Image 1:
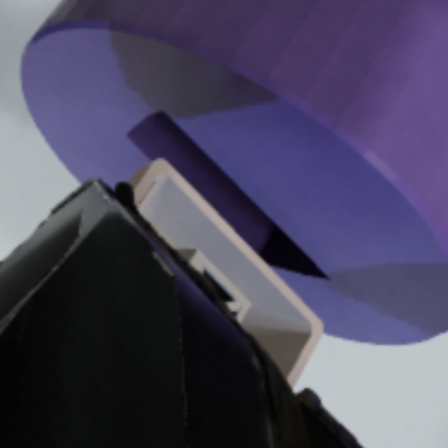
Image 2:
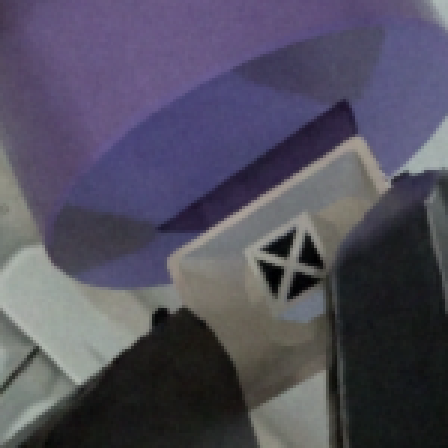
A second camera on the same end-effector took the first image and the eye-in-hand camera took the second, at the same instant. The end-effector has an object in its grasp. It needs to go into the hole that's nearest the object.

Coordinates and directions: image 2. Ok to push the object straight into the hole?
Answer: No. Swing the object's rear end 2 degrees right, pivoting on its leading end. Move the object 2.9 mm away from the camera. Then slide it straight in.
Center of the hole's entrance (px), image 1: (219, 199)
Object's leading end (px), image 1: (216, 243)
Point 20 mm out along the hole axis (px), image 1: (107, 378)
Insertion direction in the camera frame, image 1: [0.54, -0.72, 0.43]
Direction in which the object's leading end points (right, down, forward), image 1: [0.53, -0.70, 0.48]
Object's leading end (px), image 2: (277, 206)
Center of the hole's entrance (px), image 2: (265, 175)
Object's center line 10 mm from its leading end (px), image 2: (318, 293)
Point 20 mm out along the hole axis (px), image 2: (352, 342)
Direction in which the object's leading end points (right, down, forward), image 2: [-0.40, -0.86, 0.32]
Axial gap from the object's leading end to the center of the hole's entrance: 4.8 mm
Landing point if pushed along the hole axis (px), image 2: (257, 167)
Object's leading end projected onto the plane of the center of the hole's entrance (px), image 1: (241, 202)
